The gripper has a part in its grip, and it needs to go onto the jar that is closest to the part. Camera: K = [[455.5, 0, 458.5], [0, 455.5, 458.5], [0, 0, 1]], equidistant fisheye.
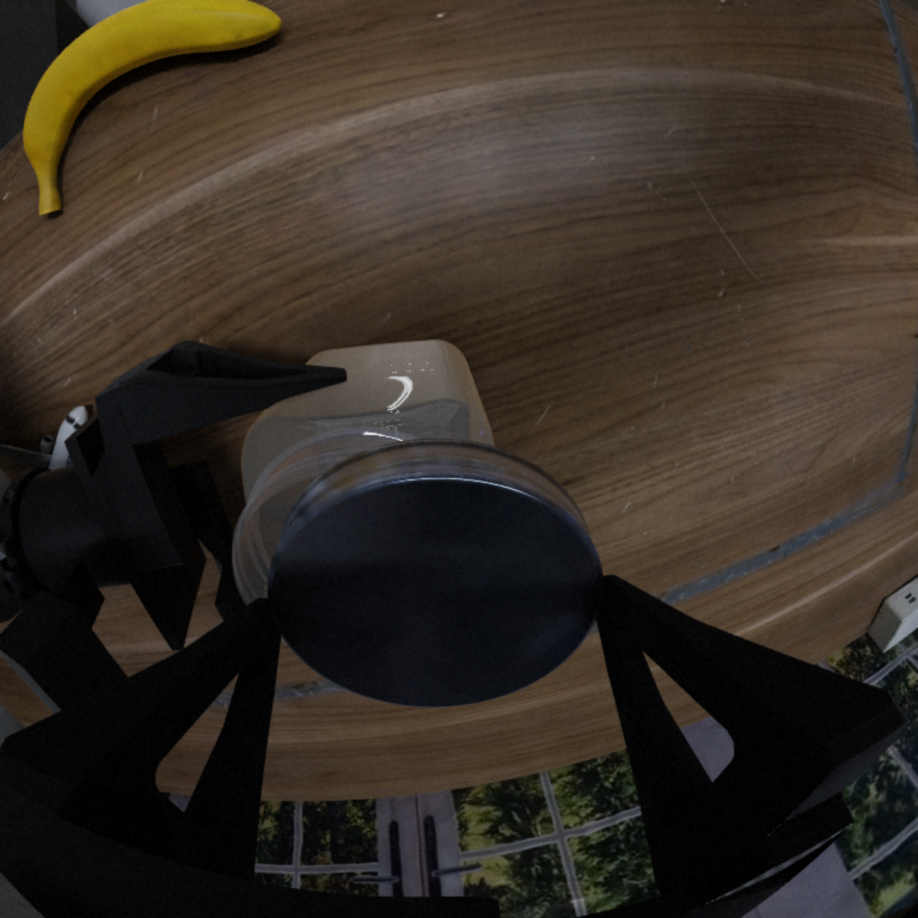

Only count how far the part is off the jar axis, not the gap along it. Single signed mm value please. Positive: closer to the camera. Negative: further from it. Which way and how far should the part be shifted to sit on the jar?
-6.9

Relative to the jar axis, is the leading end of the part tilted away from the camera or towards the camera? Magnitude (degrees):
1° towards
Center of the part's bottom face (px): [435, 581]
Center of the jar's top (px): [364, 590]
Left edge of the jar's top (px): [232, 577]
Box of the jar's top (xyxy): [232, 469, 502, 672]
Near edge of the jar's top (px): [363, 467]
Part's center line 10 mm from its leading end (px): [436, 607]
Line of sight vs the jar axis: 44°
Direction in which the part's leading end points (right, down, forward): [-0.06, -0.47, 0.88]
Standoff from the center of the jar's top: 2.0 mm
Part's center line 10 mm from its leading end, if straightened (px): [436, 607]
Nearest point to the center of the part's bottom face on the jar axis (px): [363, 595]
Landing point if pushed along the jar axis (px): [435, 576]
